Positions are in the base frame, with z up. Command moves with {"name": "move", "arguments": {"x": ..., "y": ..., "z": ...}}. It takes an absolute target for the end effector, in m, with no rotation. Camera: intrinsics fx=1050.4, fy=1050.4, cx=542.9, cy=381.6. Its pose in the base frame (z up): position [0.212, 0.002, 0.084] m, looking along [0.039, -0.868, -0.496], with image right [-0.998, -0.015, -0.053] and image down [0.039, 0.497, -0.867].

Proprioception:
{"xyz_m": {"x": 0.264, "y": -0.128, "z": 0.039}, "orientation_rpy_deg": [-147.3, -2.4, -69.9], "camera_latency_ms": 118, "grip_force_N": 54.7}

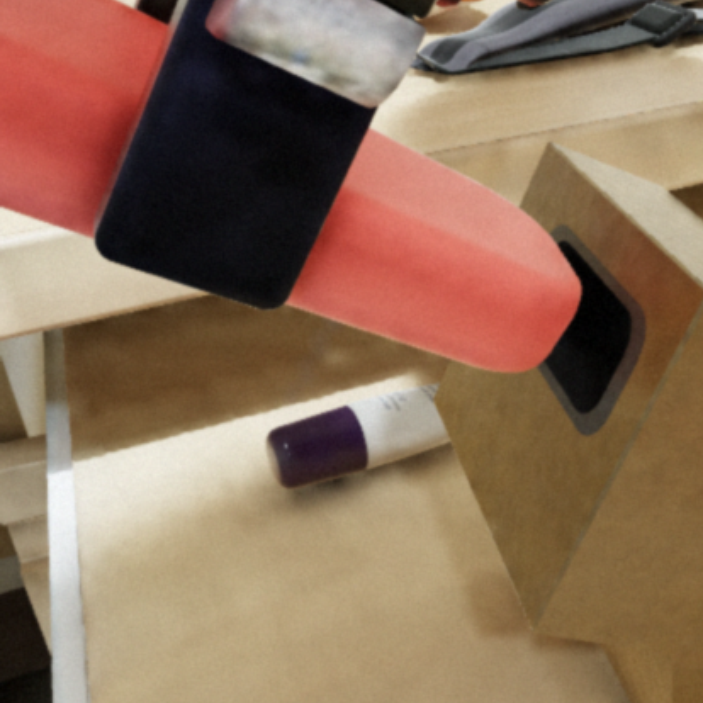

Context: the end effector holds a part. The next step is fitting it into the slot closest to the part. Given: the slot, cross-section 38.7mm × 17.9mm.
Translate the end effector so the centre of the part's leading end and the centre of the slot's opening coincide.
{"name": "move", "arguments": {"x": 0.261, "y": -0.132, "z": 0.033}}

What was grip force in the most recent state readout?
54.7 N
